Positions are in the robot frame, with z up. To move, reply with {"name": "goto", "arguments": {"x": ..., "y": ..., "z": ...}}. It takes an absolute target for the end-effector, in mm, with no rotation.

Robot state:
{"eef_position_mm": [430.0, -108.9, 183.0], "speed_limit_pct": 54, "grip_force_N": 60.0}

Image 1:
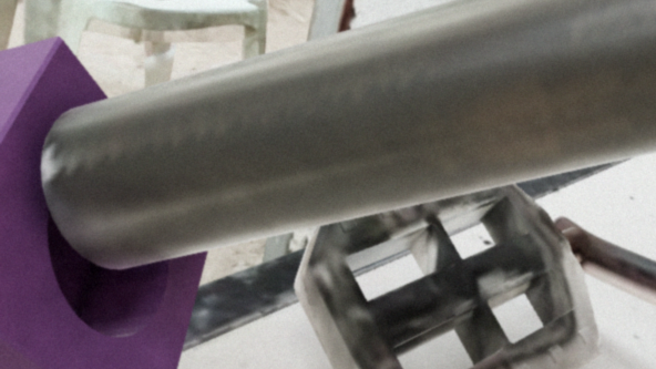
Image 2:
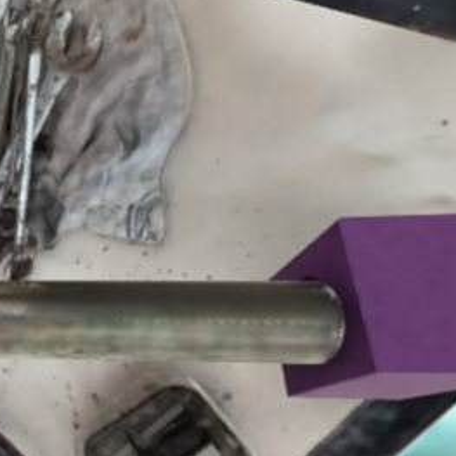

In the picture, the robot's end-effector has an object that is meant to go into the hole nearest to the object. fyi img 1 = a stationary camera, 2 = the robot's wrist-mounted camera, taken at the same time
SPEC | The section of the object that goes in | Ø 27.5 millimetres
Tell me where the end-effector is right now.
[430.0, -108.9, 183.0]
